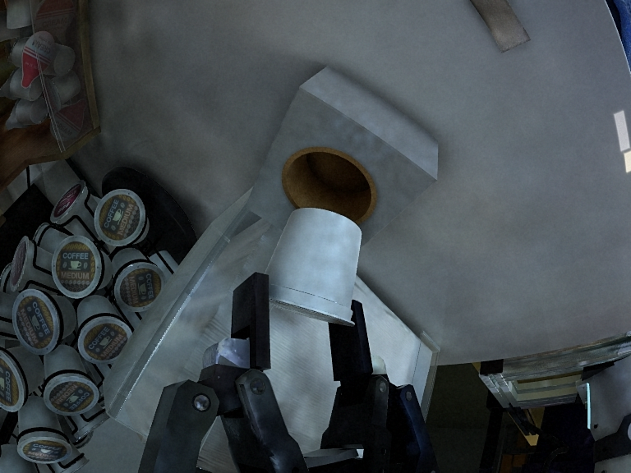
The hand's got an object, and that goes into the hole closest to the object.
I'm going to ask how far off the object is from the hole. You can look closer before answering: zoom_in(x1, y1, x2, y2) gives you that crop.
zoom_in(220, 80, 480, 340)
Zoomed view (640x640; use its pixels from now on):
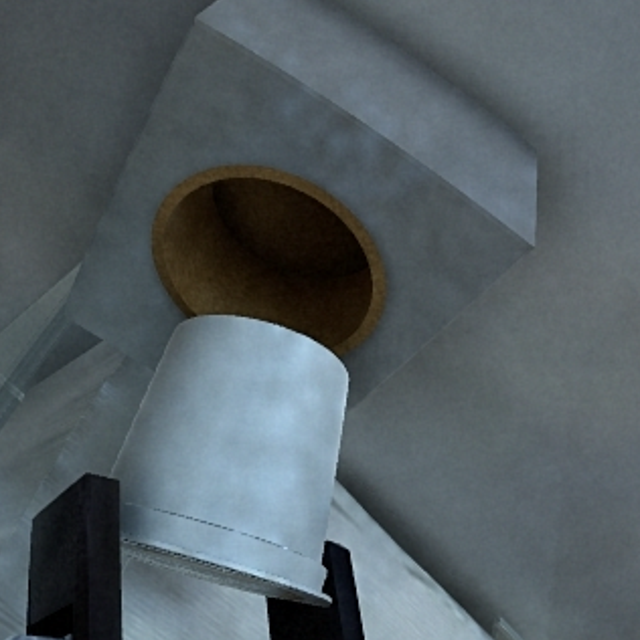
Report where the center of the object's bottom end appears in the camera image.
(261, 356)
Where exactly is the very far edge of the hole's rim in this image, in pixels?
(232, 340)
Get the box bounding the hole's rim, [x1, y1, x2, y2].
[163, 177, 372, 354]
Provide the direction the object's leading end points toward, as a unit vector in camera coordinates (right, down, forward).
[0.27, -0.91, 0.32]
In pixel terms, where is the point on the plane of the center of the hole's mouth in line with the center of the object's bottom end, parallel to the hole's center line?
(272, 332)
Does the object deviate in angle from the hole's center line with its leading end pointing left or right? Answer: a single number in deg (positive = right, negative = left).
-9
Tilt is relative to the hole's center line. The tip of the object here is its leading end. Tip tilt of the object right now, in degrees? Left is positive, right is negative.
+9°
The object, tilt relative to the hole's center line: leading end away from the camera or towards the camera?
towards
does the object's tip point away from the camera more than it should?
no
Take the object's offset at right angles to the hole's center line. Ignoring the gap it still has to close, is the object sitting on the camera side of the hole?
No
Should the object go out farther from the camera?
No
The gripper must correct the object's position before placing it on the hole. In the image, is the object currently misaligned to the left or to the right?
To the right
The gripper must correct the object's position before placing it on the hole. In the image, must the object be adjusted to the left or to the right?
To the left
